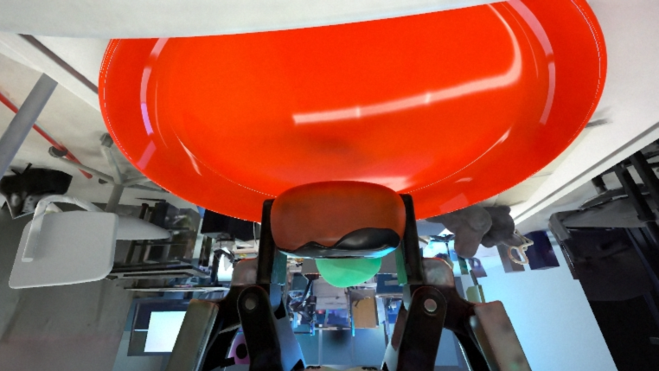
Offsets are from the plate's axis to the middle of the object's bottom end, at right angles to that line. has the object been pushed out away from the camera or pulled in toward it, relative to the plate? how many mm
pushed out away from the camera, 1.6 mm

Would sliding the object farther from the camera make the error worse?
Yes

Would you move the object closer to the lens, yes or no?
Yes

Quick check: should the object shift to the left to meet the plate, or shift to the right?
It should shift to the right.

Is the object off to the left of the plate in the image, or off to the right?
It's off to the left.

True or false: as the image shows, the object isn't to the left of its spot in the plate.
False

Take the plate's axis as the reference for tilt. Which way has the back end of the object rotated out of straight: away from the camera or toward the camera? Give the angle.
Away from the camera, 8.8°
